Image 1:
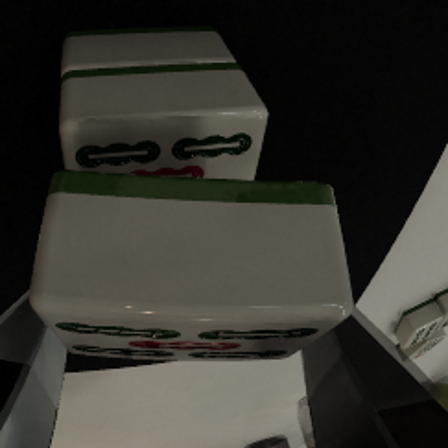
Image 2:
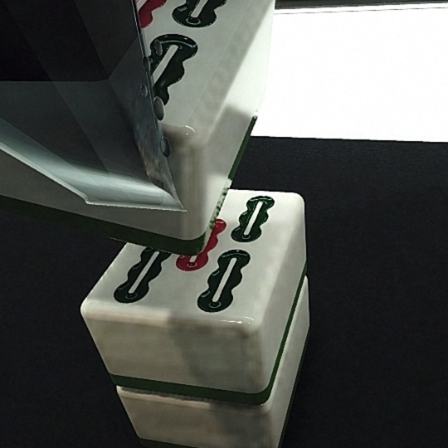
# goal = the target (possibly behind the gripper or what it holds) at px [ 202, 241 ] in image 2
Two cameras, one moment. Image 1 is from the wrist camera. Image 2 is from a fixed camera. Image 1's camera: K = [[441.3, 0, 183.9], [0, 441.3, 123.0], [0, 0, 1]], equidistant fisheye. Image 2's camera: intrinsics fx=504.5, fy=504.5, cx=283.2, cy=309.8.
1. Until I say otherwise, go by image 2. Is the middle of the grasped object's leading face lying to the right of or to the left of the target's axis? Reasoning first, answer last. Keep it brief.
Leading end at (146, 145), target at (202, 241)
Gap along the axis ≈ 19.7 mm
Pushed straight on, it lands at (171, 239)
Its miss has a component of 30.0 px to the left
Scale that way ≈ 5.1 px/mm
Offset = 30.0 / 5.1 = 5.9 mm
So: left
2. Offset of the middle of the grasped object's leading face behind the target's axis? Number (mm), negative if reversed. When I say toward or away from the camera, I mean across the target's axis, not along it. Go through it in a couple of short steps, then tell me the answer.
Image 2: leading end at (146, 145), target at (202, 241)
Image 1: leading end at (187, 225), target at (167, 177)
Let g be the gap along the axis, d the offset away from image 2's camera, and s the offset to the right in image 2
s ≈ -5.9 mm
In image 2 it looks 17.8 mm out along the axis: 0.83 g + 0.56 d + 0.02 s = 17.8
In image 1 it looks 1.3 mm across the axis (right is positive): 0.97 d + 0.26 s = 1.3
Solving: g = 19.6 mm, d = 2.9 mm
So: 2.9
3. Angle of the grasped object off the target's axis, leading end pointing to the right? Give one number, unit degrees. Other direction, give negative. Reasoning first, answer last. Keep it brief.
Leading end at (146, 145)
10 mm back along its center line: (139, 93)
If it were straight, that would be at (130, 85)
The difference has a component of 7.1 px to the right
At about 6.44 px/mm, that's 7.1 / 6.44 = 1.1 mm
Its back end leans asin(1.1 / 10) = 6° that way, so its leading end points to the left
So: -6
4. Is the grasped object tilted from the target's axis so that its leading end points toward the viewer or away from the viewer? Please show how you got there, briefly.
If it were straight, the grasped object would be seen about 67° from end-on
It's seen about 51° from end-on
Its back end leans 67 - 51 = 16° toward the viewer, so its leading end points away from the viewer
So: away
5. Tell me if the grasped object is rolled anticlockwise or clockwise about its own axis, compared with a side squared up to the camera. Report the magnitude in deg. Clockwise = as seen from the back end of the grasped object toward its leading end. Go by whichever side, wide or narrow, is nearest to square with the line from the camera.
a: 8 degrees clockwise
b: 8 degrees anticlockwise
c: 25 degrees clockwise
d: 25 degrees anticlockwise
c
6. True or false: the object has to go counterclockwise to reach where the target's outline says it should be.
False.
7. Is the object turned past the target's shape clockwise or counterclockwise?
counterclockwise
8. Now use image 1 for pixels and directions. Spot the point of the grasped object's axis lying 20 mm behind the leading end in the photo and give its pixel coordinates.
(186, 335)
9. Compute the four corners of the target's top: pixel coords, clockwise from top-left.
(61, 122), (274, 111), (246, 216), (74, 232)
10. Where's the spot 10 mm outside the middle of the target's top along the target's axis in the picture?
(176, 210)
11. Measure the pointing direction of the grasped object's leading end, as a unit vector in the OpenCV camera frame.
[0.01, -0.76, 0.65]
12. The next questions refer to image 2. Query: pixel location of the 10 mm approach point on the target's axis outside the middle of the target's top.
(192, 196)
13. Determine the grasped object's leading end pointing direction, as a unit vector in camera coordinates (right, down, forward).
[-0.12, 0.54, 0.83]
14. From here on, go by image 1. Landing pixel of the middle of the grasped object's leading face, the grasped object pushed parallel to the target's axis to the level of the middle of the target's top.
(167, 154)
